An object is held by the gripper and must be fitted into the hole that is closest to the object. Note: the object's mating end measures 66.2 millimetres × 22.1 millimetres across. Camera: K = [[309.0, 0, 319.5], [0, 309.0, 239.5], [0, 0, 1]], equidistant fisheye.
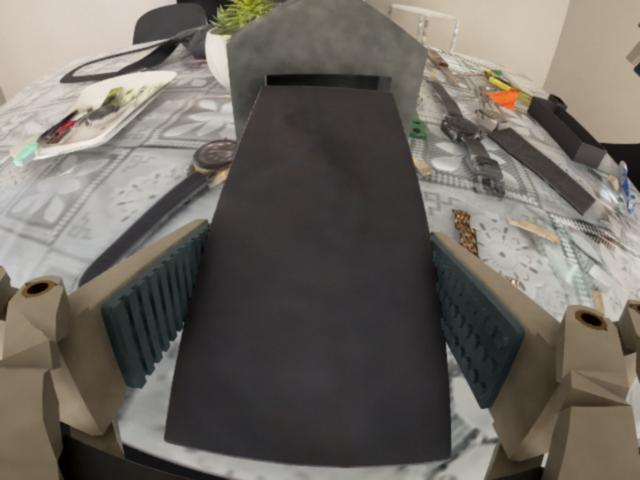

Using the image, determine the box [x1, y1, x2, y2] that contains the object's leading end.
[261, 85, 392, 126]
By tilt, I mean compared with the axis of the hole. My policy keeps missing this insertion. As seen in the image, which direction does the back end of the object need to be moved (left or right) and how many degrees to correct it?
Right, 12 degrees
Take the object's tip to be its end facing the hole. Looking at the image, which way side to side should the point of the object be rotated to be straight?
Left
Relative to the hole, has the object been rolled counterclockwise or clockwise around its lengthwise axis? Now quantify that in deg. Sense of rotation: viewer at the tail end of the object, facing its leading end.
Counterclockwise, 1°
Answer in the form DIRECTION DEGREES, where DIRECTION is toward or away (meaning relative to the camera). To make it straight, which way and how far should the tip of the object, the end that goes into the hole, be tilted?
away 2
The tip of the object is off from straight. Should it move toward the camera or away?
away
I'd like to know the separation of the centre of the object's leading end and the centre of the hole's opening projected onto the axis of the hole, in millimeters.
8.0 mm
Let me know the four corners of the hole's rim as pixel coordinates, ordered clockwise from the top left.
[264, 75], [392, 76], [385, 114], [266, 115]
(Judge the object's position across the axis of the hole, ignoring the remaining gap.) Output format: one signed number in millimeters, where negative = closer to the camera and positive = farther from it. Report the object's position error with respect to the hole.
1.8
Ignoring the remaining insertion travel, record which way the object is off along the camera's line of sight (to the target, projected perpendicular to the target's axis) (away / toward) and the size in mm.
Away, 1.8 mm
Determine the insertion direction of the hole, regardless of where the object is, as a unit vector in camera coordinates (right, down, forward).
[-0.13, -0.75, 0.65]
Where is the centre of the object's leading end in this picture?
[326, 104]
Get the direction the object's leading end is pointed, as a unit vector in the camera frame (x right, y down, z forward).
[0.05, -0.82, 0.57]
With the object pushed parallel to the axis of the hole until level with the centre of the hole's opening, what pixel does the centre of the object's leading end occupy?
[324, 98]
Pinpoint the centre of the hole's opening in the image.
[329, 93]
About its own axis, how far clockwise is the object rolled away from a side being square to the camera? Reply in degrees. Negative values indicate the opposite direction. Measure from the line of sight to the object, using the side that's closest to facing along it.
-2
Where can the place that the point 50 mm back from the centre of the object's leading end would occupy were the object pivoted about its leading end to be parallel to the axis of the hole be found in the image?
[344, 156]
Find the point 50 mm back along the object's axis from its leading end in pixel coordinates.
[321, 167]
